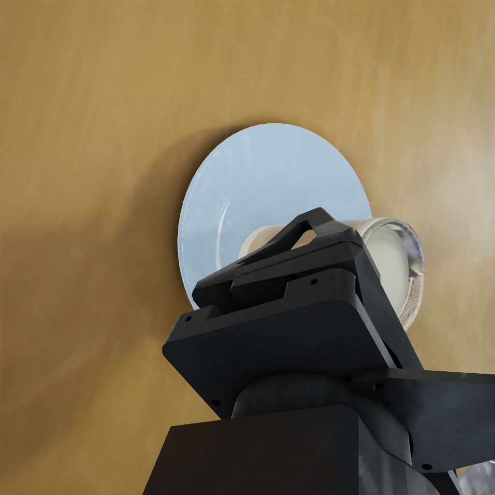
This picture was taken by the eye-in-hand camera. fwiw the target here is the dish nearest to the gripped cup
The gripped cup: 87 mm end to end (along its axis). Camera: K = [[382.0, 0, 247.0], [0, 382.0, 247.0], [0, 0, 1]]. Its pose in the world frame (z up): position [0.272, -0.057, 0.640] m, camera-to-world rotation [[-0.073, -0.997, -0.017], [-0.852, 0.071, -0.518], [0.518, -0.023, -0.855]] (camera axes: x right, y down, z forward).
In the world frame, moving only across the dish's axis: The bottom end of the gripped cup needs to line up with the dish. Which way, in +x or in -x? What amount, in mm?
+x, 11 mm

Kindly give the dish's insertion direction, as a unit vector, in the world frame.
[0.00, 0.00, -1.00]

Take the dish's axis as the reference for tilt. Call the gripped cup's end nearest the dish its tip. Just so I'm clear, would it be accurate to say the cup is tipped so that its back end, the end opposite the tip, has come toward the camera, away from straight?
No

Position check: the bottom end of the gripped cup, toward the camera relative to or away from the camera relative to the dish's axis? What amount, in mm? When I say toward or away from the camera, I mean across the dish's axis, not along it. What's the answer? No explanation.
toward, 22 mm

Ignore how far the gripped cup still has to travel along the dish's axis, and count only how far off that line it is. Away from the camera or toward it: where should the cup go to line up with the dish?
Away from it

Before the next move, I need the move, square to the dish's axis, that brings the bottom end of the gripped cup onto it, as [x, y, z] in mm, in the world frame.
[11.3, -23.0, 0.0]

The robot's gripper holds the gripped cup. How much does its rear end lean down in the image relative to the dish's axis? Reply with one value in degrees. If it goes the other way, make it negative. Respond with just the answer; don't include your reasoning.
4

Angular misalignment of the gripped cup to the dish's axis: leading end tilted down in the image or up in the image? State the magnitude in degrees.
up, 4°

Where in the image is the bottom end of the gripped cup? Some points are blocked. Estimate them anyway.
(267, 264)

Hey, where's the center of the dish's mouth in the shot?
(293, 243)

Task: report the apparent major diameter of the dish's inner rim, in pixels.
233 px

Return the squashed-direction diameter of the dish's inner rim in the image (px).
187 px

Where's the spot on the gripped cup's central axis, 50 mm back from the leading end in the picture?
(328, 272)

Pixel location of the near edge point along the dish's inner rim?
(183, 243)

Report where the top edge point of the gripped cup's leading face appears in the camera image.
(268, 226)

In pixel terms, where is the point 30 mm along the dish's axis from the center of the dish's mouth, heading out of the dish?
(324, 241)

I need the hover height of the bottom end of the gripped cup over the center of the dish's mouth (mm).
3 mm

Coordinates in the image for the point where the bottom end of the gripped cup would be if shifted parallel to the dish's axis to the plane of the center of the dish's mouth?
(265, 264)

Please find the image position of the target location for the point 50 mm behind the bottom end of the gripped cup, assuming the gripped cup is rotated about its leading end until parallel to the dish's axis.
(323, 265)
